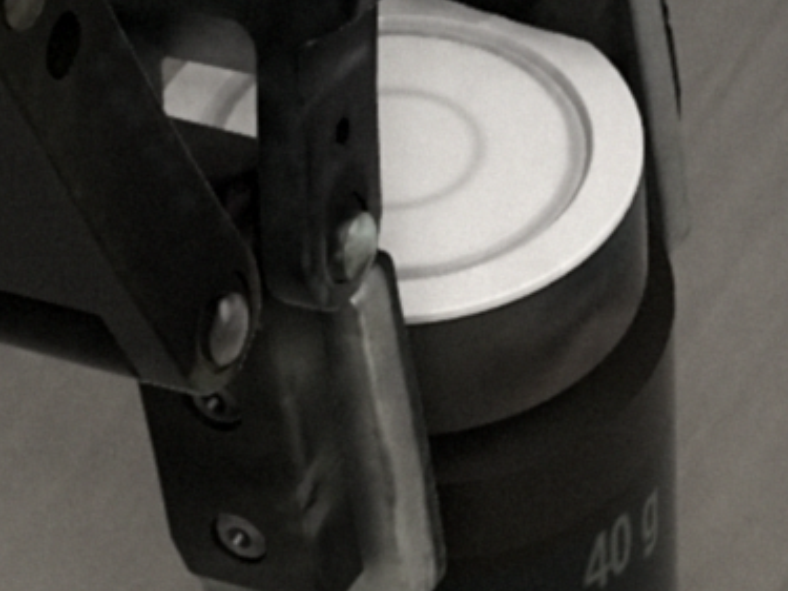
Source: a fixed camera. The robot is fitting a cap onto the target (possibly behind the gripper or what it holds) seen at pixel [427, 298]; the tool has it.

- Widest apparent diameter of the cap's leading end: 498 px
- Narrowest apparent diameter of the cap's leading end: 332 px
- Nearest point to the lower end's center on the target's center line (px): [425, 272]
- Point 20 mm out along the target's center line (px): [418, 127]
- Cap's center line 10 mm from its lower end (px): [392, 174]

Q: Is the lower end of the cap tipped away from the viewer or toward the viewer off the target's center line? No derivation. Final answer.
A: Toward

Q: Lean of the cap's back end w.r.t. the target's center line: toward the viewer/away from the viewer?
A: Away

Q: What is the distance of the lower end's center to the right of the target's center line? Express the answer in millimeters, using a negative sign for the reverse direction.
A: -2.2
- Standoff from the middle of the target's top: 3.2 mm
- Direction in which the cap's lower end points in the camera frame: [0.06, 0.76, 0.65]

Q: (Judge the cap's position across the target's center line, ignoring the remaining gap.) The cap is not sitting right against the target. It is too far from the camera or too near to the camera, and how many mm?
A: Too far from the camera, by 0.8 mm.
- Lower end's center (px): [398, 266]
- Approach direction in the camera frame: [0.05, 0.70, 0.71]
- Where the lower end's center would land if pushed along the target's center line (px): [399, 292]
